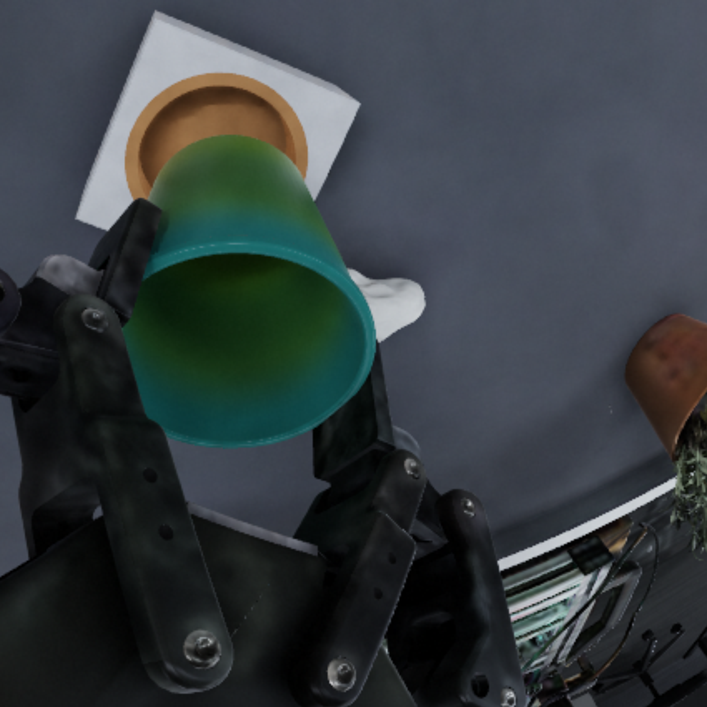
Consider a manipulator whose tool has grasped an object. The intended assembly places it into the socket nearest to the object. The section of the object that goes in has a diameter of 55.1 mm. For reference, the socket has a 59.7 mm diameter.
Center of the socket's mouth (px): x=217, y=163
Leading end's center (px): x=229, y=203
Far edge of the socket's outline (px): x=238, y=232
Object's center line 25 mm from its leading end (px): x=230, y=243
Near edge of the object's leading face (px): x=207, y=135
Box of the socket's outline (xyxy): [138, 86, 295, 235]
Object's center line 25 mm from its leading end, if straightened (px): x=238, y=235
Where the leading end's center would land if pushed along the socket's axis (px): x=220, y=175
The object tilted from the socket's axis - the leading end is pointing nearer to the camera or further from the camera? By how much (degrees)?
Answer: 5 degrees nearer
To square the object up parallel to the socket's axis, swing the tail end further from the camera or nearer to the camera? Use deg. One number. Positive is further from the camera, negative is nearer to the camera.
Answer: -5
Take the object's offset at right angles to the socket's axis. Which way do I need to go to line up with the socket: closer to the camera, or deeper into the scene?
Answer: Closer to the camera.
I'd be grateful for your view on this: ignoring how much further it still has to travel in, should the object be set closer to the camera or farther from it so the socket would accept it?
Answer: closer
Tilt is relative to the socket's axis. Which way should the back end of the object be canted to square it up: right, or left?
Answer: It should be canted right.
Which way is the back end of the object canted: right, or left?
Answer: It's canted left.
